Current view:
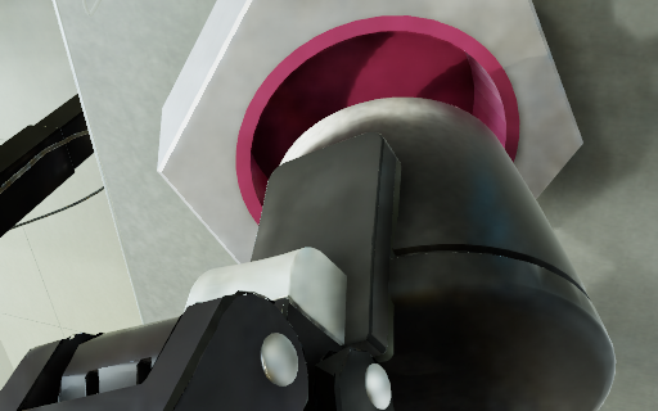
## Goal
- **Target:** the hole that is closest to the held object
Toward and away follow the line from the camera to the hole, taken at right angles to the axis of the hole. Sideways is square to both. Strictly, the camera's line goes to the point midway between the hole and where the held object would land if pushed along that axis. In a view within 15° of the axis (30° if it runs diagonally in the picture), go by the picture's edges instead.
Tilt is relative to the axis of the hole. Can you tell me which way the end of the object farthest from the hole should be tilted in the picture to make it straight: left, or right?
Right

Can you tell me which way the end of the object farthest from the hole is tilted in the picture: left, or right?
Left

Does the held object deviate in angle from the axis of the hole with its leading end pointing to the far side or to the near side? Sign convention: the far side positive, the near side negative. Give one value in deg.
-7

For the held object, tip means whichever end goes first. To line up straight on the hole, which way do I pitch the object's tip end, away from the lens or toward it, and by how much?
Away from the lens, 7°

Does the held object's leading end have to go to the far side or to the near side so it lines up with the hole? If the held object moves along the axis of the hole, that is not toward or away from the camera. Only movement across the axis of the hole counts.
Near side

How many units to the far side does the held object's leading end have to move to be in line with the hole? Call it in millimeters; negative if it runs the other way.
-3.4

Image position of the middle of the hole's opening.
[381, 157]

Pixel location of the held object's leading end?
[390, 192]

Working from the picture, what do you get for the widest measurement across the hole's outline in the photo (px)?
263 px

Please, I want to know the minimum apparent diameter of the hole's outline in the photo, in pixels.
220 px

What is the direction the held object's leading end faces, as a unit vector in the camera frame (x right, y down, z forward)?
[-0.06, -0.70, 0.72]

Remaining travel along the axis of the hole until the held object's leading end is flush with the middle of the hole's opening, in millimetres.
8.6 mm

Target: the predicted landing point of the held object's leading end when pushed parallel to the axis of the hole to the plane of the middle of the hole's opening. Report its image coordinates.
[381, 171]

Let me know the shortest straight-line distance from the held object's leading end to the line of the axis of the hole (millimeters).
3.6 mm
